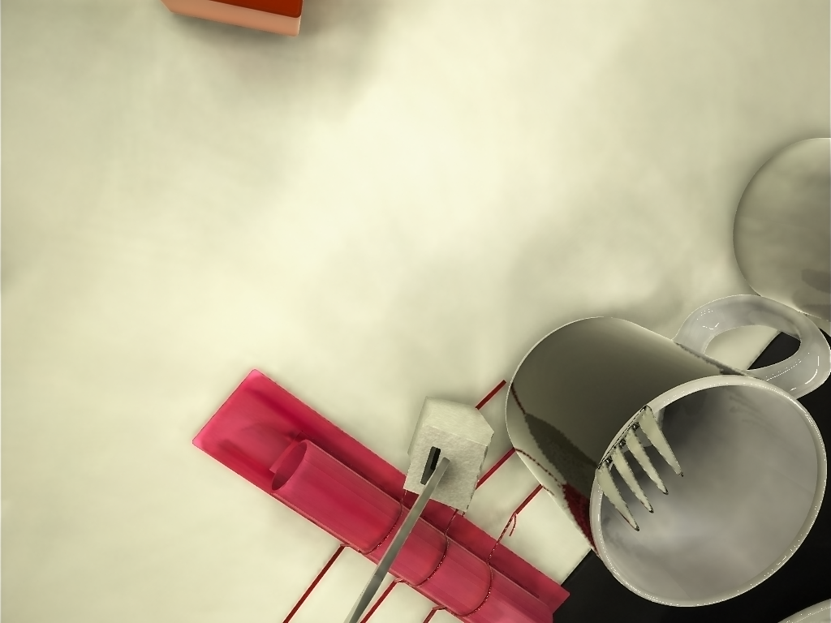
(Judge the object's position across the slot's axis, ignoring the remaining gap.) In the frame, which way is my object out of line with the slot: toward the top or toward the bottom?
bottom
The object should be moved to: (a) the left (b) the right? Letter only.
a
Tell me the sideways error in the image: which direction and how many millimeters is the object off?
Right, 4 mm
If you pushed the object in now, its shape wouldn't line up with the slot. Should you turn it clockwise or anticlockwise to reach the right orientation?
Turn it anticlockwise.
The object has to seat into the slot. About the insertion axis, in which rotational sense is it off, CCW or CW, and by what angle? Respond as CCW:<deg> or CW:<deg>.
CW:15
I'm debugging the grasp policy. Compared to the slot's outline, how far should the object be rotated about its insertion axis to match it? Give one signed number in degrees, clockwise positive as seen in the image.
-15°
